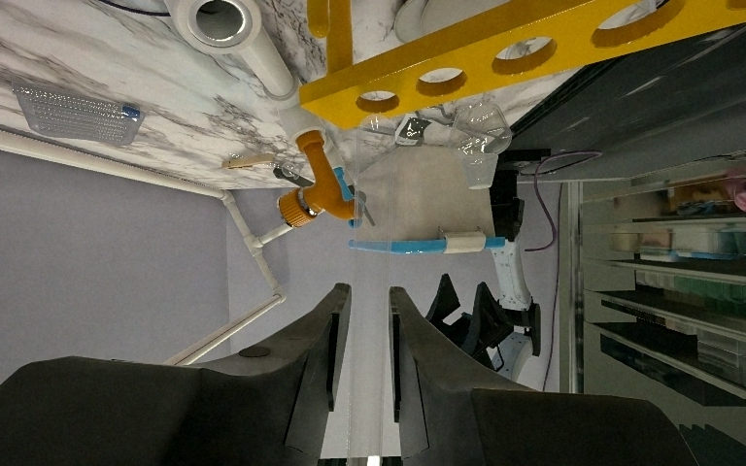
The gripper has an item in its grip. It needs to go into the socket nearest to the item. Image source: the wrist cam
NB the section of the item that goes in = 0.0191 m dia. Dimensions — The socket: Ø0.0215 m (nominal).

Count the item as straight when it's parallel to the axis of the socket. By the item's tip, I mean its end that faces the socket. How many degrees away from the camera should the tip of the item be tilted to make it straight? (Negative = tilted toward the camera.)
5°

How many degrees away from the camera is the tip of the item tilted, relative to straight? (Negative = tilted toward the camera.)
-5°

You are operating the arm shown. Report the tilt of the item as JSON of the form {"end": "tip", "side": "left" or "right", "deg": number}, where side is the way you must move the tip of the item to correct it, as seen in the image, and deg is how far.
{"end": "tip", "side": "left", "deg": 4}

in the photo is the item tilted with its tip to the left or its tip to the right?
right
